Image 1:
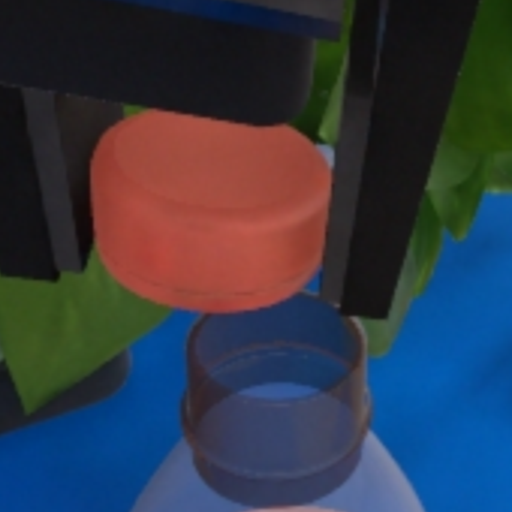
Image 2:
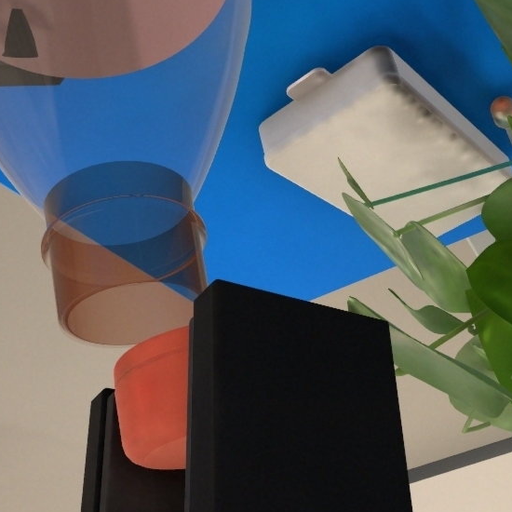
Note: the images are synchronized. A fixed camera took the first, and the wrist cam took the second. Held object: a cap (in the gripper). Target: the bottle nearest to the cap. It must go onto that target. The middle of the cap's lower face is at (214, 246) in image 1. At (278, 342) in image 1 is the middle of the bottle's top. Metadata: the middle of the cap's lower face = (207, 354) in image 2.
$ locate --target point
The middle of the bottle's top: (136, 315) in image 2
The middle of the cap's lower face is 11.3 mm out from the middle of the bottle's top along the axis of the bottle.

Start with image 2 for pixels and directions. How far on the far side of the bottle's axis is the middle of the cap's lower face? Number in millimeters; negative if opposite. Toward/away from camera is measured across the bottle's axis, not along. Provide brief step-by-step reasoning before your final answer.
Image 2: leading end at (207, 354), bottle at (136, 315)
Image 1: leading end at (214, 246), bottle at (278, 342)
Let g be the gap along the axis, d the offset away from image 2's camera, and s the offset to the right in image 2
s ≈ 10.3 mm
In image 2 it looks 7.6 mm out along the axis: 0.9 g + 0.44 d - 0.02 s = 7.6
In image 1 it looks -8.6 mm across the axis (right is positive): 0.93 d - 0.37 s = -8.6
Solving: g = 11.2 mm, d = -5.1 mm
So: -5.1
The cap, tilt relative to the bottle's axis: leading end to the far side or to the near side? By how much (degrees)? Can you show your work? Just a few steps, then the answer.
If it were straight, the cap would be seen about 67° from end-on
It's seen about 71° from end-on
Its tail end leans 71 - 67 = 4° to the far side, so its leading end points to the near side
So: 4° to the near side
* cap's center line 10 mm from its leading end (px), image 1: (216, 186)
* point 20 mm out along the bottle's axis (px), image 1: (279, 232)
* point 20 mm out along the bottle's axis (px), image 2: (152, 428)
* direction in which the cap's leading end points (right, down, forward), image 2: [-0.22, -0.91, 0.36]
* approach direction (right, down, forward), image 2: [-0.21, -0.88, 0.43]
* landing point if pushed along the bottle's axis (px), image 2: (196, 291)
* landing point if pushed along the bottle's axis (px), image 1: (217, 306)
